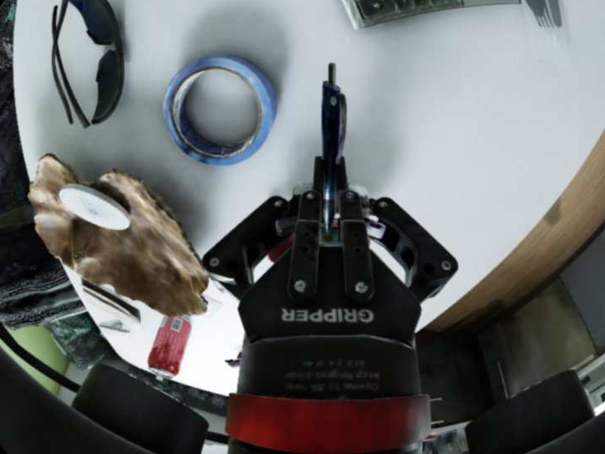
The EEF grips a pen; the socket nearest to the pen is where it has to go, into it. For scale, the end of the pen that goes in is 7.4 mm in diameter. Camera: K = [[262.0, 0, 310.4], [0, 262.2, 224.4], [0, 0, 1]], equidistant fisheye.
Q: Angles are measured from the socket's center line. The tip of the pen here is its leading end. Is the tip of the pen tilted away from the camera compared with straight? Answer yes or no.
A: yes
